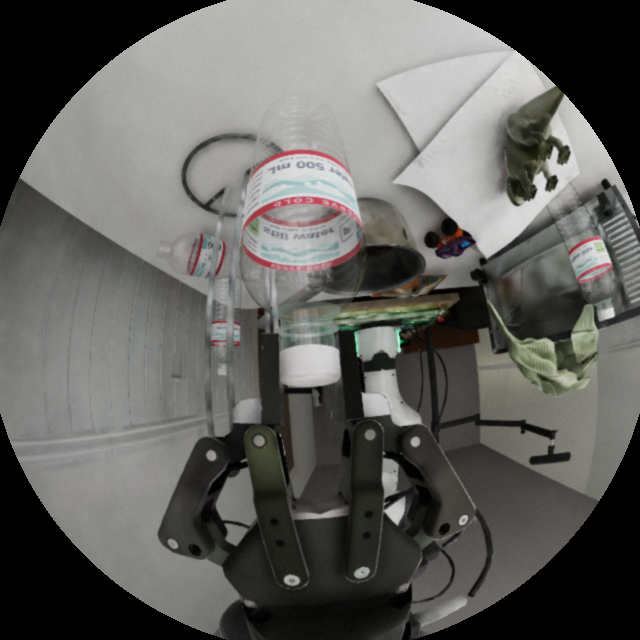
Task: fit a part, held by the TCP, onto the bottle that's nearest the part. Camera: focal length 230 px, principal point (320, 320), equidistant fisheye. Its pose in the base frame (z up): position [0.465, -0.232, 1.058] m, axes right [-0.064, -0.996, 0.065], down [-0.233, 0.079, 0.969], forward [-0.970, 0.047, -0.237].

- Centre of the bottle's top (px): (307, 332)
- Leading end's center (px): (309, 356)
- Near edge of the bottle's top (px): (306, 325)
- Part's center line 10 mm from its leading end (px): (310, 378)
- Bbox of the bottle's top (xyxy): [275, 325, 338, 337]
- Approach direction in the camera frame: [-0.07, -0.97, 0.24]
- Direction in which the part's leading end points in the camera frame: [-0.07, -0.88, 0.47]
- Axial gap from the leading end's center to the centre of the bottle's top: 10.6 mm
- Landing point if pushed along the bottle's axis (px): (307, 332)

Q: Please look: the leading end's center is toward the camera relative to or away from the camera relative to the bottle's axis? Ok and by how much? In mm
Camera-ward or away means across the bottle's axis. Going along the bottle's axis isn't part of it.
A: Can't tell exactly from this view: probably between 3.0 mm toward and 8.0 mm away. I'd look again from closer, or from another side.

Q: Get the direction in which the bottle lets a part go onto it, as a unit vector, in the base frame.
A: [0.00, 0.00, -1.00]

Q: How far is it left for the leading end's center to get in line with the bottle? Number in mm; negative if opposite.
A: 0.2

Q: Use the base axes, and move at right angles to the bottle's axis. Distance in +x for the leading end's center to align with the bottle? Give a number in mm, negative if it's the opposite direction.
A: 0.1

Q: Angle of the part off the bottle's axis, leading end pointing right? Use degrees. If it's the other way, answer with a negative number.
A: 0.3

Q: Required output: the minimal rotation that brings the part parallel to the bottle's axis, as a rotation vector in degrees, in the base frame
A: [-1, -14, 0]

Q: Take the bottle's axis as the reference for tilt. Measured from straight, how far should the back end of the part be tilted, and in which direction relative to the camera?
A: 14.3°, away from the camera

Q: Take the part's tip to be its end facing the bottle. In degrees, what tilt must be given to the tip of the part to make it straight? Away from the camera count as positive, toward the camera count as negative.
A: -14.3°

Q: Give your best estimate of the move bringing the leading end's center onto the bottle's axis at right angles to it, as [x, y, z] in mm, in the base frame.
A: [0.1, 0.2, 0.0]
